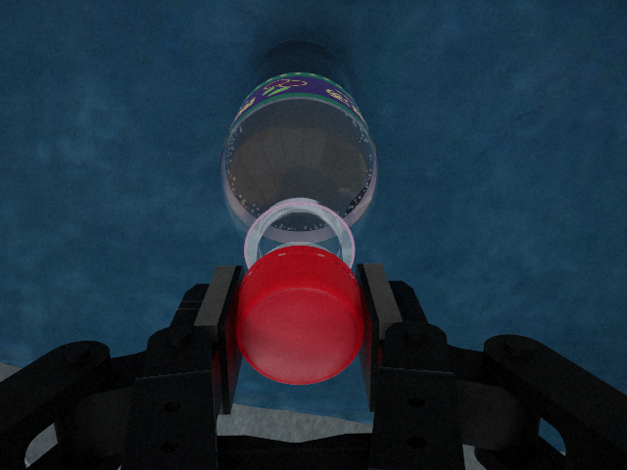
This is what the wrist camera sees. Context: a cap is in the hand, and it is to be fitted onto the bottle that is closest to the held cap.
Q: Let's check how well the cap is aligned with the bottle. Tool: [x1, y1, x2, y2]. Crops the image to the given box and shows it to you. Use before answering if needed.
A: [150, 150, 350, 350]
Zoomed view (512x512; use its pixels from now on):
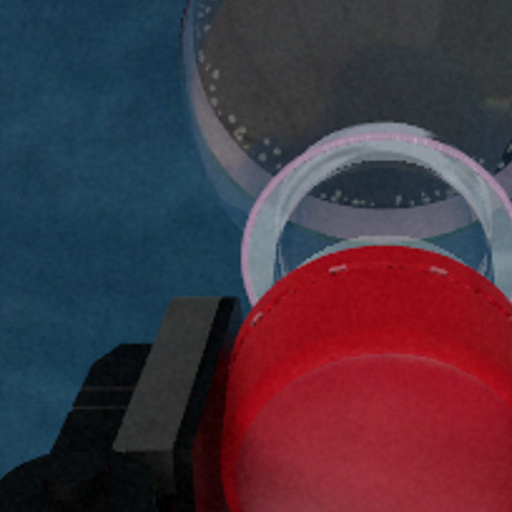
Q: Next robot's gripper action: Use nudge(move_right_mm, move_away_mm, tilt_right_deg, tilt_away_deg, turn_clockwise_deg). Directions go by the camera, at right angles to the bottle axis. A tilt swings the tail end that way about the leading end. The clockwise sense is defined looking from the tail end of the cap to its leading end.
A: nudge(0.0, 1.8, -1, 1, 0)
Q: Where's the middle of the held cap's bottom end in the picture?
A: (383, 381)
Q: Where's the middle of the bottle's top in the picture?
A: (384, 337)
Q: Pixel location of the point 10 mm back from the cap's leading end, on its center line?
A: (384, 438)
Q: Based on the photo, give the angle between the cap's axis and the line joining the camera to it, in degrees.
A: 32
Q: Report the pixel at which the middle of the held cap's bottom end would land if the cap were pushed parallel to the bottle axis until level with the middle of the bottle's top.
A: (383, 323)
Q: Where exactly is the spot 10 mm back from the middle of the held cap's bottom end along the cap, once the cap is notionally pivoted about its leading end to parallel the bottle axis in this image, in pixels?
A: (383, 439)
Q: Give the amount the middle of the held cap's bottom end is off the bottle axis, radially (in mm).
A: 2
